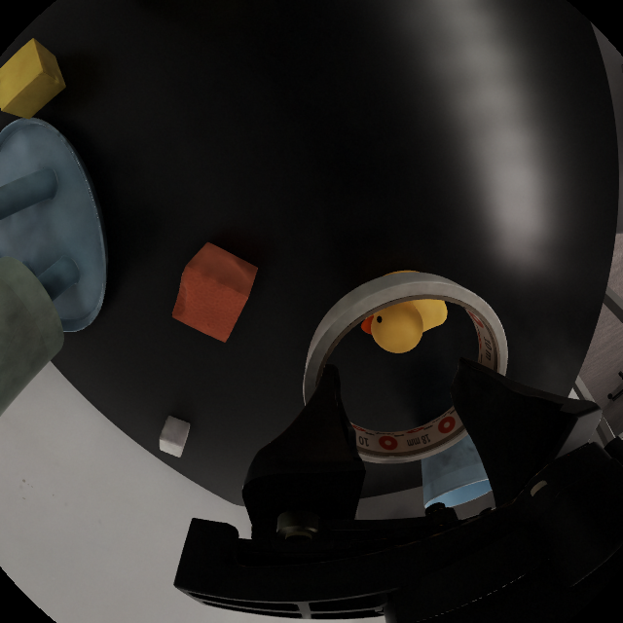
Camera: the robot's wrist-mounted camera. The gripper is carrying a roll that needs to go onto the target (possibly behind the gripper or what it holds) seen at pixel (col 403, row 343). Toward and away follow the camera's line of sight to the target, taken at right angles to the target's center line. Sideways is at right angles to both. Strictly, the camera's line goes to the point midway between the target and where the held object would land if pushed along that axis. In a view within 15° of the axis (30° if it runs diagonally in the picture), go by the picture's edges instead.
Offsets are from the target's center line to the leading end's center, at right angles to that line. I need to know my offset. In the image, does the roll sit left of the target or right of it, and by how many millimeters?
Left of it, 3.3 mm

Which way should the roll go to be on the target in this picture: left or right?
right

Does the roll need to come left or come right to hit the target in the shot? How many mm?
Right, 3.3 mm

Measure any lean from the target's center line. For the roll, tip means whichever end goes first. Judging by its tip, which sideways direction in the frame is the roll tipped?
Left

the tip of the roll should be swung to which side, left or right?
right

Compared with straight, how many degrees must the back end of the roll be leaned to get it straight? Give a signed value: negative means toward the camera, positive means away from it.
+16°

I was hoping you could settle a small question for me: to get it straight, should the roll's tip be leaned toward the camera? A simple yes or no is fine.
Yes
